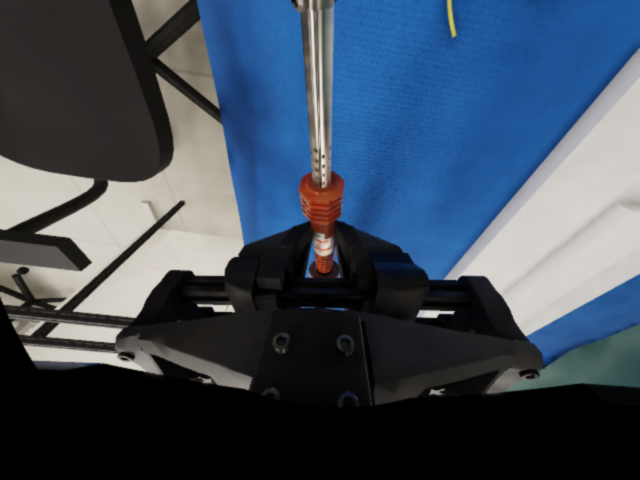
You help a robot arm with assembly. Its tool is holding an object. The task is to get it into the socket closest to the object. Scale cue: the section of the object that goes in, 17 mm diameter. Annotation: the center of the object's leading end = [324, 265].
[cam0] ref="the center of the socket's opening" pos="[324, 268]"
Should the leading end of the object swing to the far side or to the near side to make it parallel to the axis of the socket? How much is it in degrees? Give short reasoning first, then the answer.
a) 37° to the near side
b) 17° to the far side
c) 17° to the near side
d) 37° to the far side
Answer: If it were straight, the object would be seen about 42° from end-on
It's seen about 25° from end-on
Its back end leans 42 - 25 = 17° to the near side, so its leading end points to the far side
So: c

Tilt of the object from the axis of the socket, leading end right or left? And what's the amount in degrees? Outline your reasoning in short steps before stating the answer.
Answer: Leading end at [324, 265]
50 mm back along its center line: [323, 240]
If it were straight, that would be at [323, 227]
The difference has a component of 0.6 px left
At about 1.18 px/mm, that's 0.6 / 1.18 = 0.5 mm
Its back end leans asin(0.5 / 50) = 1° that way, so its leading end points right
So: Right, 1°

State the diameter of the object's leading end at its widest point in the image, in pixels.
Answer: 16 px

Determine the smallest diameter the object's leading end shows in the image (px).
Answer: 15 px

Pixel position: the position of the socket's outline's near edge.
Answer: [324, 275]

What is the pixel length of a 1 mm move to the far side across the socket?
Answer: 0.7

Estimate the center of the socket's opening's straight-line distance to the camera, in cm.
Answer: 21.3 cm

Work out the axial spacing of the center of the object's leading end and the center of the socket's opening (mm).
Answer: 4.3 mm

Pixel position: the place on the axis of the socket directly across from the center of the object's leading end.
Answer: [324, 266]

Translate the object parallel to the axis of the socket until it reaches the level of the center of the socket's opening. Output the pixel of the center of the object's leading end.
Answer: [324, 268]
